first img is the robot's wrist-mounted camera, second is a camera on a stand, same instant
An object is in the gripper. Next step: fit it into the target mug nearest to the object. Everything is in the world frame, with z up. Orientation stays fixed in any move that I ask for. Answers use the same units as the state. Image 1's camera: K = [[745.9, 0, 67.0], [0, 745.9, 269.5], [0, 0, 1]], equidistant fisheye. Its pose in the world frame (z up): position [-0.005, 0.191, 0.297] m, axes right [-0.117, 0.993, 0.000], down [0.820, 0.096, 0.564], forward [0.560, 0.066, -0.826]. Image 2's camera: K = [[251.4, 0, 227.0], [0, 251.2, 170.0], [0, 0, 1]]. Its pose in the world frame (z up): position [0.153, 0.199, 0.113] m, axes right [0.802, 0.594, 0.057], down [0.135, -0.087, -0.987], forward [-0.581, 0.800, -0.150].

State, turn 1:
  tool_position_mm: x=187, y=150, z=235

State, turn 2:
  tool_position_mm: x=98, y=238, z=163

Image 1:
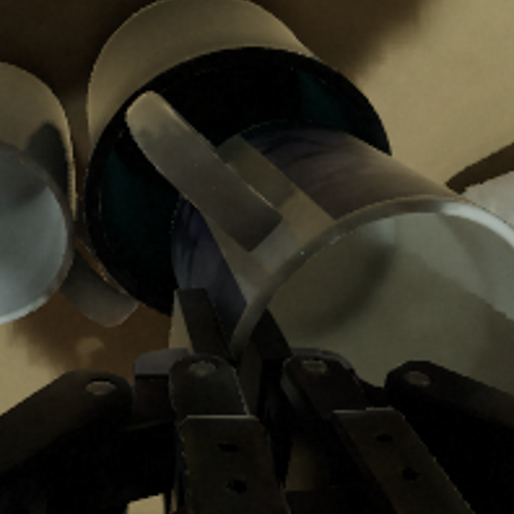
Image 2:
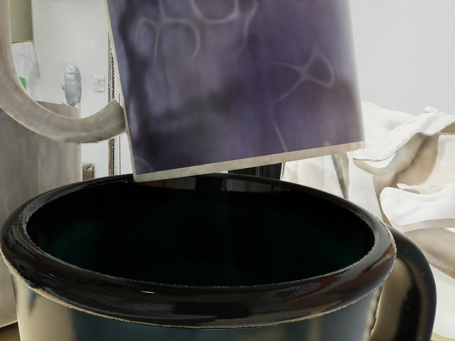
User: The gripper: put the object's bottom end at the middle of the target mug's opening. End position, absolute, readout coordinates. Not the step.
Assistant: x=94, y=225, z=152

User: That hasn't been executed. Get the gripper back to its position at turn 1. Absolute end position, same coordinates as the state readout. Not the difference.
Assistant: x=187, y=150, z=235
